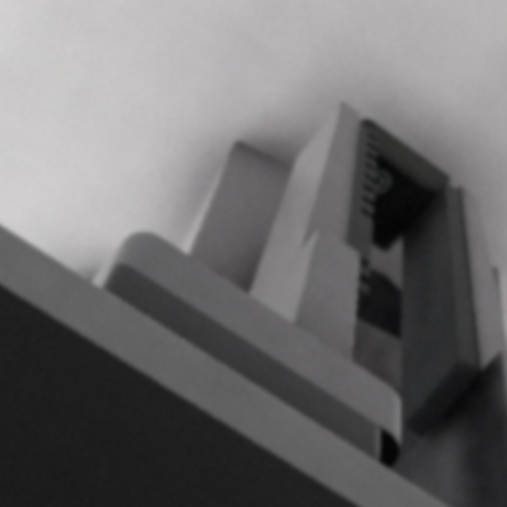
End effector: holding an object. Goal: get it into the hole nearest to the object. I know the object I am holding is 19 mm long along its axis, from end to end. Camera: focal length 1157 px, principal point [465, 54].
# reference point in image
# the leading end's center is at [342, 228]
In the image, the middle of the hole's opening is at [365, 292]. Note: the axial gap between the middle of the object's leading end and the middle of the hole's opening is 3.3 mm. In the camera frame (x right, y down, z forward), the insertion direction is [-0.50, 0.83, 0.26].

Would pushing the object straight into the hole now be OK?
Not yet. Swing the object's tail end 9.5° left, pivoting on its leading end. Shift the object 8.6 mm right and 8.8 mm closer to the camera. Then push it straight in.
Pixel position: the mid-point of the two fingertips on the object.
[387, 180]
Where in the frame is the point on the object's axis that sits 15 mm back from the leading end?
[396, 166]
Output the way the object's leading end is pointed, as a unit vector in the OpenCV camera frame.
[-0.63, 0.73, 0.28]
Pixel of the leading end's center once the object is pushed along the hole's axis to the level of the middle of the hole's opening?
[333, 244]
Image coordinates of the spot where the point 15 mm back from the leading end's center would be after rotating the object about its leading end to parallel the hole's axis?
[385, 156]
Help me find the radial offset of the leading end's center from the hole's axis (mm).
12.3 mm
